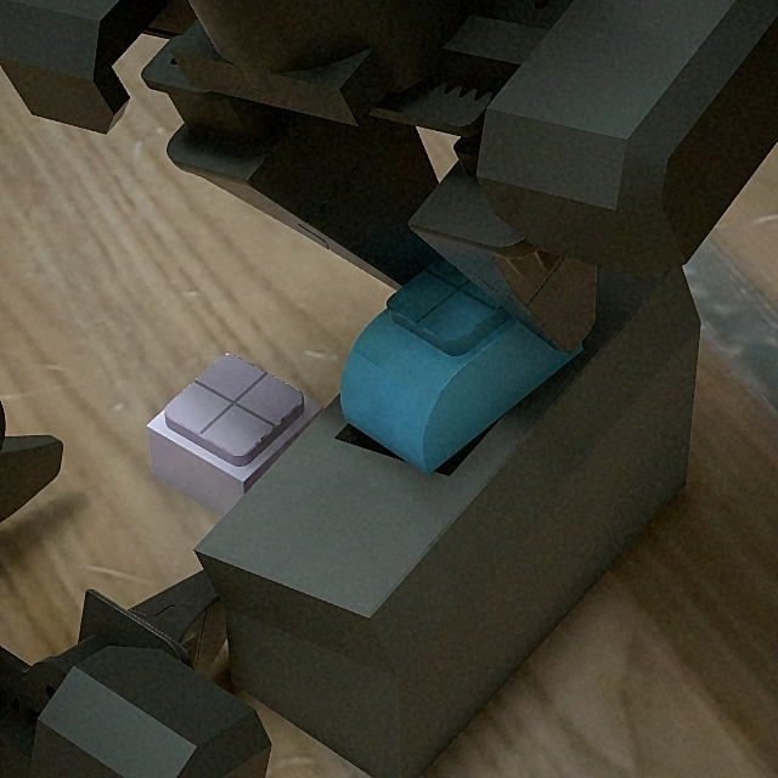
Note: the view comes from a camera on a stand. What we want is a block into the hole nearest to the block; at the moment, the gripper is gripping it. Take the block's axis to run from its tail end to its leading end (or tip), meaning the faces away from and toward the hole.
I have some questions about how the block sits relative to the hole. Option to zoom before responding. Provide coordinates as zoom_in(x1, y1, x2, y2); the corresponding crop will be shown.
zoom_in(240, 140, 690, 590)
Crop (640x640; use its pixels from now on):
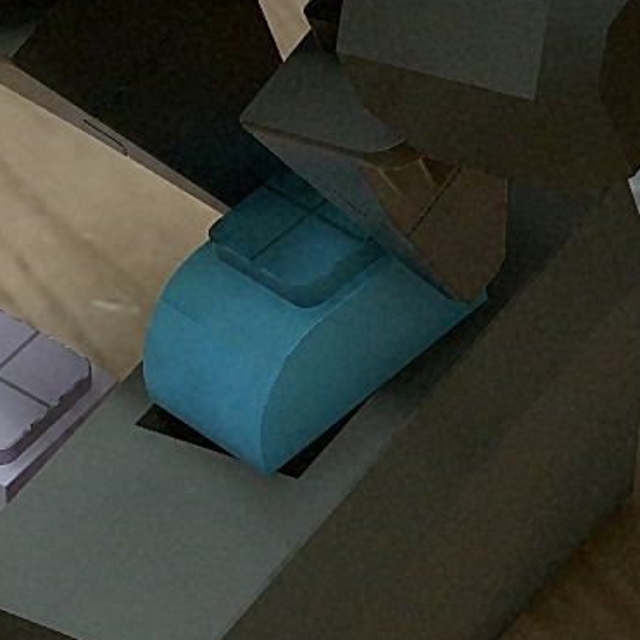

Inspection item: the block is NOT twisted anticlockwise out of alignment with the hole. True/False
True

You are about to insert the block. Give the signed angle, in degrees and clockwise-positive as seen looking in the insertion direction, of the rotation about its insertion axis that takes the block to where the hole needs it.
-13°

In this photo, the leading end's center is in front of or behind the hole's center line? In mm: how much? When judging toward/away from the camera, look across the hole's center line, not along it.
In front, 3.2 mm

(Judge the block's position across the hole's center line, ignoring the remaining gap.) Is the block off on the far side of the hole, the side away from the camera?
No

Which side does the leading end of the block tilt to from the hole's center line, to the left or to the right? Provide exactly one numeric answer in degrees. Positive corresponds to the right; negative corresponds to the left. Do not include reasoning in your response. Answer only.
0

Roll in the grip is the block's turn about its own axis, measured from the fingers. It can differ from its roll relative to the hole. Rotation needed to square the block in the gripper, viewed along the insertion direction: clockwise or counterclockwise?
Counterclockwise

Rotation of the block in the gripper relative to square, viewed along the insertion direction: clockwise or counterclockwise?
Clockwise

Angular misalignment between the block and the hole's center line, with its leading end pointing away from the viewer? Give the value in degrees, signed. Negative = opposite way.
1
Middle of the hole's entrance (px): [310, 345]
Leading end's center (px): [318, 349]
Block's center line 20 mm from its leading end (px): [281, 258]
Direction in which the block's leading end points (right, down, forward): [0.31, 0.71, 0.63]
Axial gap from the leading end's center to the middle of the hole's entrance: 1.0 mm
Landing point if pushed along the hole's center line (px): [320, 354]
